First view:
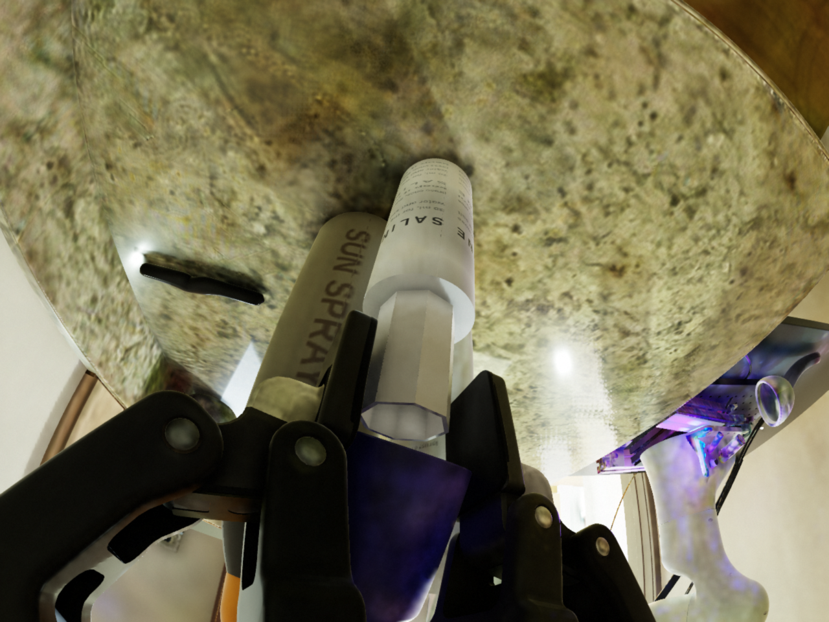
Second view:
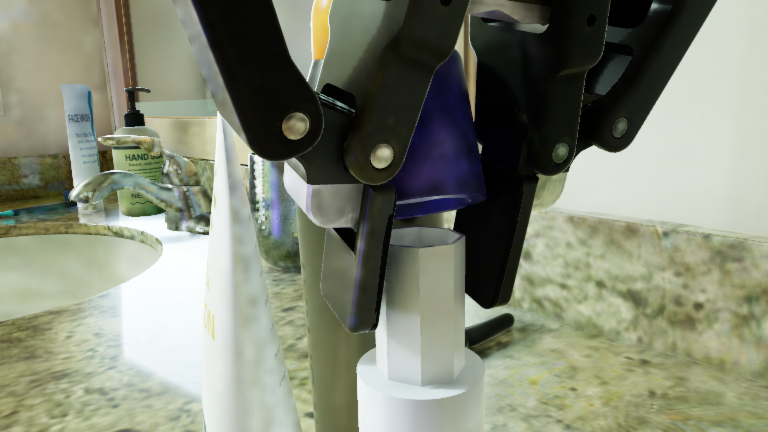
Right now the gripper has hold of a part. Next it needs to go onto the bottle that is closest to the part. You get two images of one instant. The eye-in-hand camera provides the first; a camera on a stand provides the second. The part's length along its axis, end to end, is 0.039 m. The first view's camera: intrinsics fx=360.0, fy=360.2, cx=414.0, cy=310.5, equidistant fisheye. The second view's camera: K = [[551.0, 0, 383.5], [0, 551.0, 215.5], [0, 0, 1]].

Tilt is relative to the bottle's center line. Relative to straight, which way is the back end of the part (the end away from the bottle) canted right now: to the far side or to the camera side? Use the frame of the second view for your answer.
Far side

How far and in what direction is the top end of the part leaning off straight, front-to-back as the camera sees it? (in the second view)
19° away from the camera

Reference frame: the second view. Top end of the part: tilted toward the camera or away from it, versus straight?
Away

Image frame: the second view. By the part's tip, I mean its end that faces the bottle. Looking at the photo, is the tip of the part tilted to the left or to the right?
To the right.
